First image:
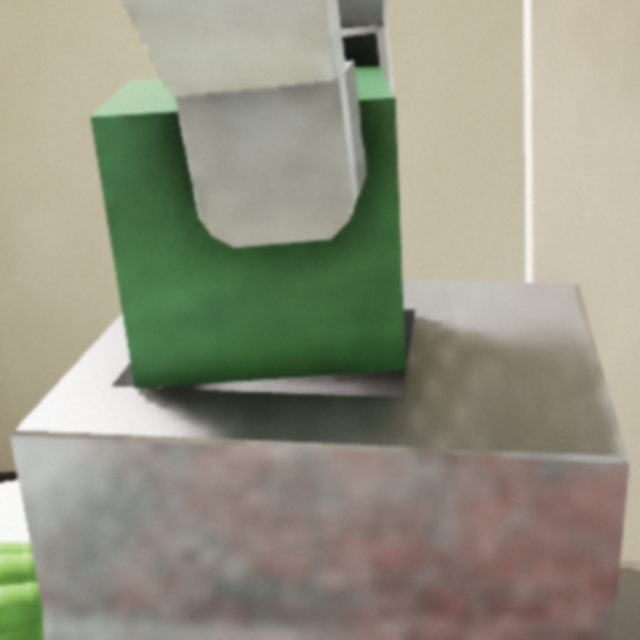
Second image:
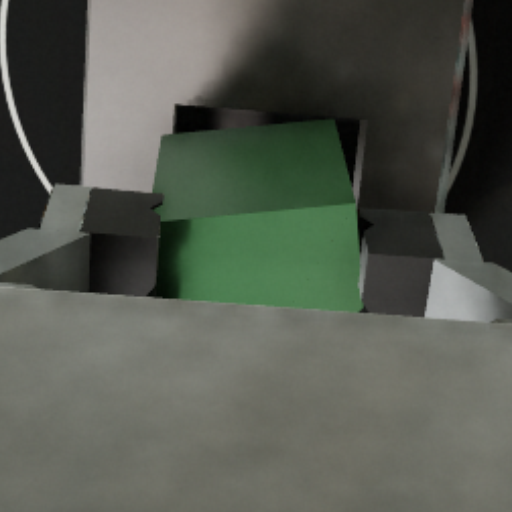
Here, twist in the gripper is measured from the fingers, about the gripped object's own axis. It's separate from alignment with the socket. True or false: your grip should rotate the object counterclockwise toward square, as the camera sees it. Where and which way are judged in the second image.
False
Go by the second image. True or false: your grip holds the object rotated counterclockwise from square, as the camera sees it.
True
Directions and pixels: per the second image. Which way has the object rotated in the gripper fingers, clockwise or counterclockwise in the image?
Counterclockwise
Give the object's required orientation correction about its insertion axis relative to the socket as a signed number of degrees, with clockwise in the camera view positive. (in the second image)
10°
